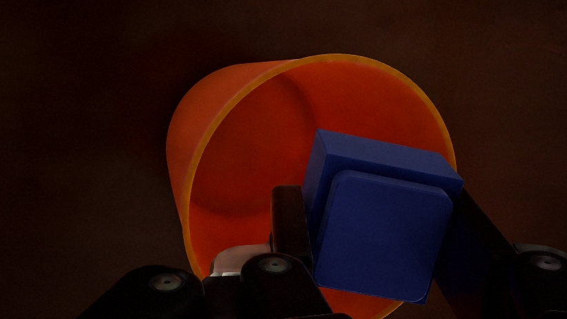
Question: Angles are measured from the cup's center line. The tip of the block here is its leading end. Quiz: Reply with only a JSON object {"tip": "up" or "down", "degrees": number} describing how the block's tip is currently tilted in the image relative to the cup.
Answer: {"tip": "up", "degrees": 5.5}
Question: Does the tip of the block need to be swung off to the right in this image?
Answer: No.
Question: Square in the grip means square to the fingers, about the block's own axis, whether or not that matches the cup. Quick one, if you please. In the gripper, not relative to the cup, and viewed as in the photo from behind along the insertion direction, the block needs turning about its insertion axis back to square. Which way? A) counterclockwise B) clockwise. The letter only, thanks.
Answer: A
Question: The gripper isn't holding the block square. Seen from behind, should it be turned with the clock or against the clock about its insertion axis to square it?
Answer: It should be turned against the clock.
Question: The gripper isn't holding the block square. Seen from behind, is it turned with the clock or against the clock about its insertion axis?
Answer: It's turned with the clock.
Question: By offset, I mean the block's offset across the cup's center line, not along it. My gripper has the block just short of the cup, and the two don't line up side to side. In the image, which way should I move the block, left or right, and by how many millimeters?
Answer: Left, 5.9 mm
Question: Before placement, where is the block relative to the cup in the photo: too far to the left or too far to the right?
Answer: It's too far to the right.
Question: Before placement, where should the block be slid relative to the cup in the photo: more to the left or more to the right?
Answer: It should be slid more to the left.
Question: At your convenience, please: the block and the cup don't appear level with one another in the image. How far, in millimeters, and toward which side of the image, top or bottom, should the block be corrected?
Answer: Toward the bottom, 2.6 mm
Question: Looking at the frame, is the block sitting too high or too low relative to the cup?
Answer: Too high
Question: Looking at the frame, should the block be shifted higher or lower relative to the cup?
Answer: Lower
